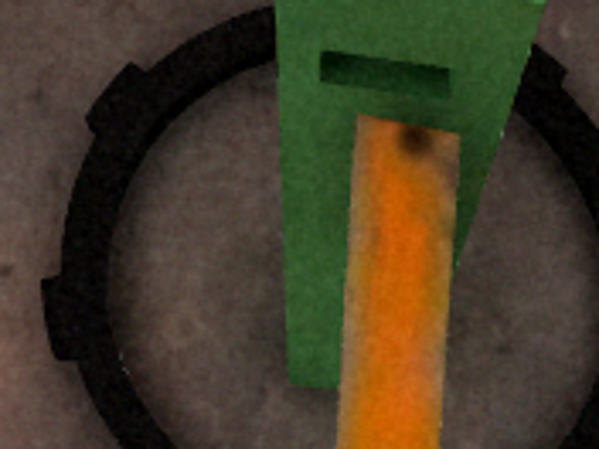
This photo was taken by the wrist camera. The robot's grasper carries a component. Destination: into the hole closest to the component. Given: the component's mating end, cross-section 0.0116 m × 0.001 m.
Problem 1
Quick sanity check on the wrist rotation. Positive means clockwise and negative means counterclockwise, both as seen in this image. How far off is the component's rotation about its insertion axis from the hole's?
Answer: 7°
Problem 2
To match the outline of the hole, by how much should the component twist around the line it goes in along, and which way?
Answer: Anticlockwise, 7°.
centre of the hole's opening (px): (387, 76)
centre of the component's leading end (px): (408, 125)
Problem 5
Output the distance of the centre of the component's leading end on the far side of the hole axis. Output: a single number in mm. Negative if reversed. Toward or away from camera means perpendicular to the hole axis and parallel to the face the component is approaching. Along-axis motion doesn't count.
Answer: +3
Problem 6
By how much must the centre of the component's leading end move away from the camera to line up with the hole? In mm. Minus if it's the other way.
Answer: -3
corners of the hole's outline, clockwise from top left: (319, 49), (459, 69), (451, 101), (318, 82)
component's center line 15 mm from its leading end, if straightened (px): (399, 261)
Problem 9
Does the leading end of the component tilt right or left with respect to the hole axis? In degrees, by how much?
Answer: 1 degree left
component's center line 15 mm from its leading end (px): (400, 271)
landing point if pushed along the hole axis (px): (410, 99)
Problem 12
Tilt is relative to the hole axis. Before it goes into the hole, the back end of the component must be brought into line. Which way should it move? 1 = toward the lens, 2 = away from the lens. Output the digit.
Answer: 1
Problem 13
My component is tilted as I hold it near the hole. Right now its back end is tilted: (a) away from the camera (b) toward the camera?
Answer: a
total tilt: 6 degrees
